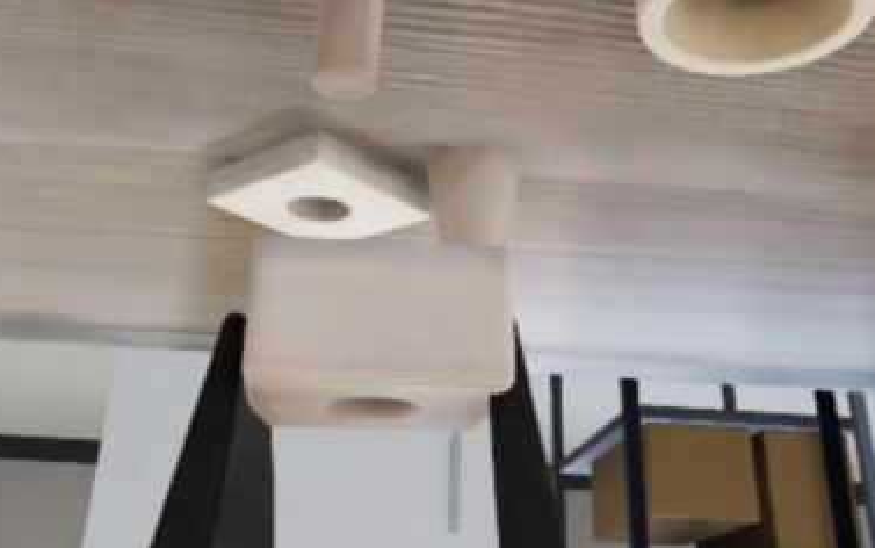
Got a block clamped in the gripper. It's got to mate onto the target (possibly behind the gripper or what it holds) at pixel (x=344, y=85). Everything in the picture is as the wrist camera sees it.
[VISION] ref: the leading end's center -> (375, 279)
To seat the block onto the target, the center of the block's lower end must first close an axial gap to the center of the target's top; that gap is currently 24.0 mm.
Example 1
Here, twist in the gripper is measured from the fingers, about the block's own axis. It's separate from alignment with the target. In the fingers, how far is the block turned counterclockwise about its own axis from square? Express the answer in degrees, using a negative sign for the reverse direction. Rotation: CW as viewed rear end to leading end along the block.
-11.4
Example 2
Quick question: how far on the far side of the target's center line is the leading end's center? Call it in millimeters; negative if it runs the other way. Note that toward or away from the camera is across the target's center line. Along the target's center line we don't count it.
6
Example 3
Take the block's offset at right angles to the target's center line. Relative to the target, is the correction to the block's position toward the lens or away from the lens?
Toward the lens
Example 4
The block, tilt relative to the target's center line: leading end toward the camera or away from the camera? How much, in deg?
0.6 degrees toward
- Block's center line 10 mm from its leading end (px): (373, 358)
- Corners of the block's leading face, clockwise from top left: (253, 233), (515, 245), (474, 315), (257, 307)
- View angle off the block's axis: 72.0 degrees
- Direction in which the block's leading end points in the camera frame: [0.00, -0.87, 0.49]
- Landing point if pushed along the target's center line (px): (386, 110)
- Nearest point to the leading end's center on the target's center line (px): (329, 259)
